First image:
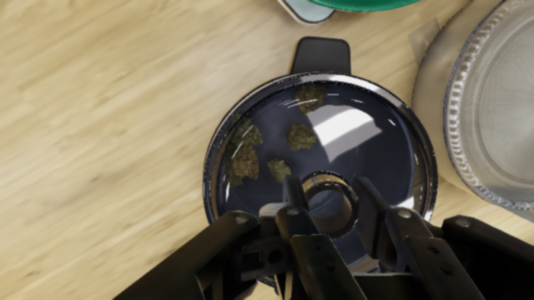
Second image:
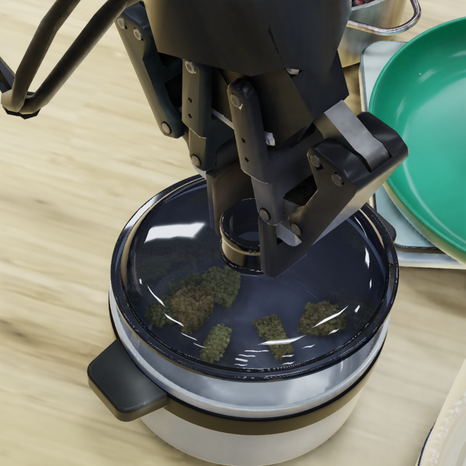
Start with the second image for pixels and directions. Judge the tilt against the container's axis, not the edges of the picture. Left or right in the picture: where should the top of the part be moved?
Right
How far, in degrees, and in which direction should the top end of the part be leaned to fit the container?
5° to the right
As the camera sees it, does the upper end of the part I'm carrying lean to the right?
No
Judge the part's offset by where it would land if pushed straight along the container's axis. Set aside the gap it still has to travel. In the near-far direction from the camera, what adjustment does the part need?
Move it nearer the camera.
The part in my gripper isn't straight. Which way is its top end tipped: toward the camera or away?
Away from the camera.
